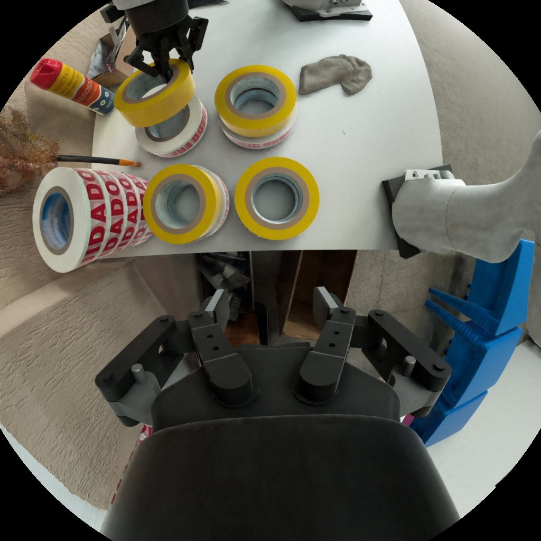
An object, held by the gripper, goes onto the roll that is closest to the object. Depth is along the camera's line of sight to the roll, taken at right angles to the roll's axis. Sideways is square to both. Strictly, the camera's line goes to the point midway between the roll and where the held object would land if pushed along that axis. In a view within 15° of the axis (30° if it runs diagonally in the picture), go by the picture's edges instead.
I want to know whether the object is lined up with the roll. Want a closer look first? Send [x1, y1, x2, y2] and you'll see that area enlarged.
[90, 30, 240, 180]
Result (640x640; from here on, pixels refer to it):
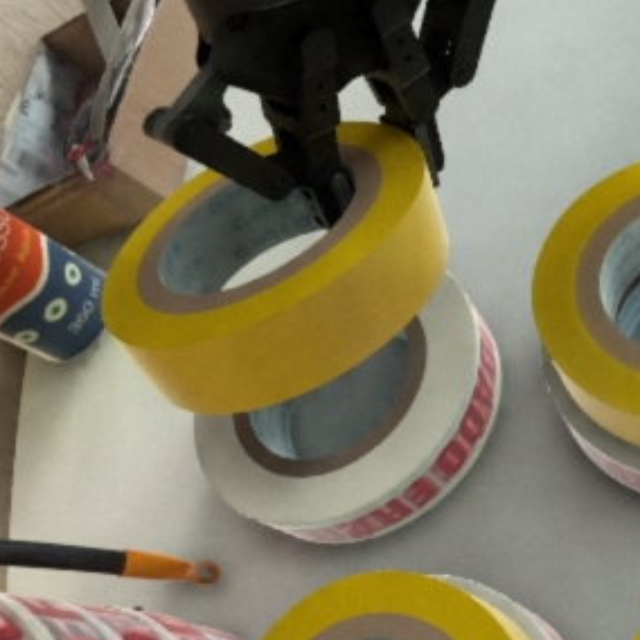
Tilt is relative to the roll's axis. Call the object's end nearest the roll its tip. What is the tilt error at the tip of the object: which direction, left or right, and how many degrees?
Left, 14°
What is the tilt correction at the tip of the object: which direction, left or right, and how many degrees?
Right, 14°
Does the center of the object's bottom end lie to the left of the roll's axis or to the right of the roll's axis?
Right
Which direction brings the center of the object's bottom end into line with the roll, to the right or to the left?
Left
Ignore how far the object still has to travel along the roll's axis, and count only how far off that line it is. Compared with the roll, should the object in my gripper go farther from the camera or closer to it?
It should go closer to the camera.
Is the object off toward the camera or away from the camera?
away from the camera
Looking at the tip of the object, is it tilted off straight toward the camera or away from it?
Toward
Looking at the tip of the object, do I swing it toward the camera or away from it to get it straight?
Away
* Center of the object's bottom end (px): (291, 291)
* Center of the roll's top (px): (325, 377)
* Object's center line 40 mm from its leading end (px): (256, 224)
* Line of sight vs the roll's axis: 35°
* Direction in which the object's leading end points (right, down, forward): [-0.06, 0.02, 1.00]
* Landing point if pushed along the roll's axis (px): (341, 336)
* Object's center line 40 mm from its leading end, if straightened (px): (245, 249)
